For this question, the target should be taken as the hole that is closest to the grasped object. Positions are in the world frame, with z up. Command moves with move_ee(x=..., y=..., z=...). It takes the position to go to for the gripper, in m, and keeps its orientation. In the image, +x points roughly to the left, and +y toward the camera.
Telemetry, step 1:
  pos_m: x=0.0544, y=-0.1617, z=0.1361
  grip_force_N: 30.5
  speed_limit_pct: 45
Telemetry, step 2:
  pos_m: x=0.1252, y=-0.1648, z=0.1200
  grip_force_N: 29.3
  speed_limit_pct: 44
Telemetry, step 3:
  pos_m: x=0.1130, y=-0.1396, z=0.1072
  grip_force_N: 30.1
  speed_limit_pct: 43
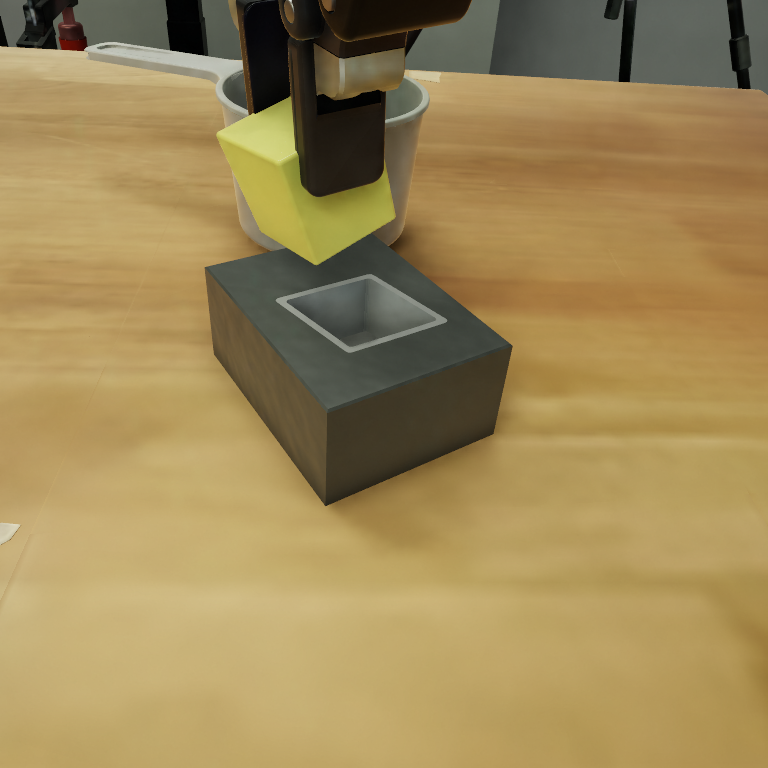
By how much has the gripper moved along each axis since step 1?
x=0.0586, y=0.0221, z=-0.0289

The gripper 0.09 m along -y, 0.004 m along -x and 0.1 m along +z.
move_ee(x=0.1090, y=-0.2296, z=0.2072)
